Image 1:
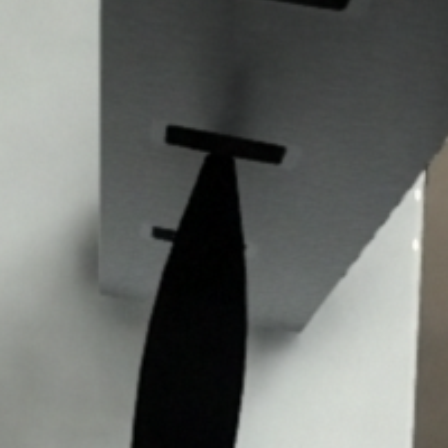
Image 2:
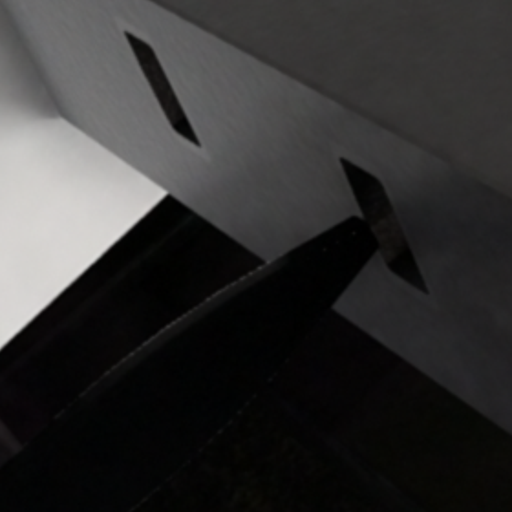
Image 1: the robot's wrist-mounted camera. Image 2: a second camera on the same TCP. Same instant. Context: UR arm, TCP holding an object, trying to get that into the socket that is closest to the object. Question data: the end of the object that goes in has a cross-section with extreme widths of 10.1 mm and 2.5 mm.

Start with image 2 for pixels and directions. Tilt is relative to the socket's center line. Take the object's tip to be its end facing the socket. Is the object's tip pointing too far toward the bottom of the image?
No
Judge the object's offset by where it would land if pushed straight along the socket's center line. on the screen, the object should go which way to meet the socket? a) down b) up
a
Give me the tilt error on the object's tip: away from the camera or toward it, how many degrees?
Toward the camera, 2°
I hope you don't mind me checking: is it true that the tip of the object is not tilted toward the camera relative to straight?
No
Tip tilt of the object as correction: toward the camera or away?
As correction, the tip should be tilted 2° away from the camera.
